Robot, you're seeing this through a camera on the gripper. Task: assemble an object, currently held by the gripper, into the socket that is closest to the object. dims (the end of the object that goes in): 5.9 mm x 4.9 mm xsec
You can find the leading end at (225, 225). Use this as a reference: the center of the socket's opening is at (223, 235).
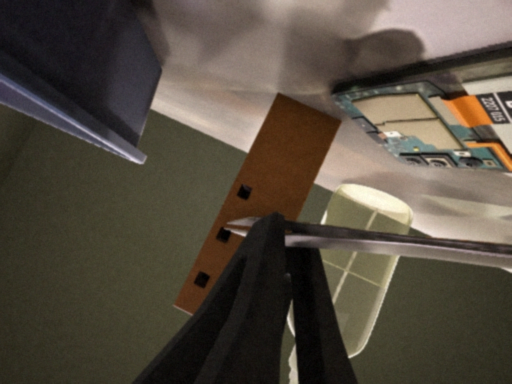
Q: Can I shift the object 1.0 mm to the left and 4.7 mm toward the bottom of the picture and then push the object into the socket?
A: Not yet. Tilt the object's back end 22.7 deg to the left and 2.6 deg toward the top of the picture, pivoting on its leading end. Then make that move, and push it straight in.
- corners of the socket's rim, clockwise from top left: (221, 226), (232, 231), (225, 244), (215, 238)
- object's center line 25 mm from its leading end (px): (242, 227)
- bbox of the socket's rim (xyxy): [215, 226, 232, 244]

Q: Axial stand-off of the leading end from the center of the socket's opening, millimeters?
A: Can't tell exactly from nearly end-on: probably 0 to 5 mm. A side view would settle it.
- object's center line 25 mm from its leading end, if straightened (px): (219, 225)
